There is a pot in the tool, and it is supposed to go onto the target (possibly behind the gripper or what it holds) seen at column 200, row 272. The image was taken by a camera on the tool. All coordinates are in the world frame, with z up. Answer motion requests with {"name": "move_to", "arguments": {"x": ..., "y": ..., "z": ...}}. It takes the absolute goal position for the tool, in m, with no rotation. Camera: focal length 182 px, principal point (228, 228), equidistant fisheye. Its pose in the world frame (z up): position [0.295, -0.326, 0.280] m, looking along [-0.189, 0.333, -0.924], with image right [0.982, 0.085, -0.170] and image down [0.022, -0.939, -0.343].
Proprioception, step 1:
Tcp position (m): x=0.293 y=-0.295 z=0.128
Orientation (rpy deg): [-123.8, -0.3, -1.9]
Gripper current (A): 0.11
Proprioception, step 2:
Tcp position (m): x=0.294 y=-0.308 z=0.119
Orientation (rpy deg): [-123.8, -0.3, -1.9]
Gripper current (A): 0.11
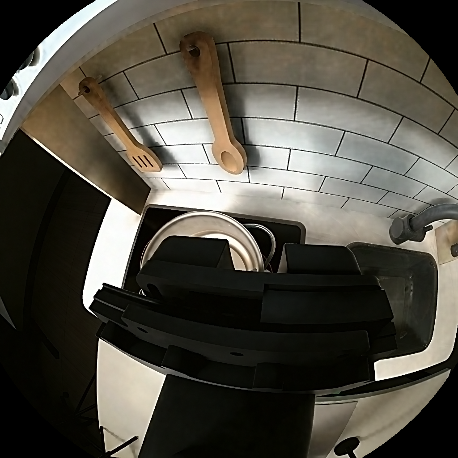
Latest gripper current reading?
0.11 A
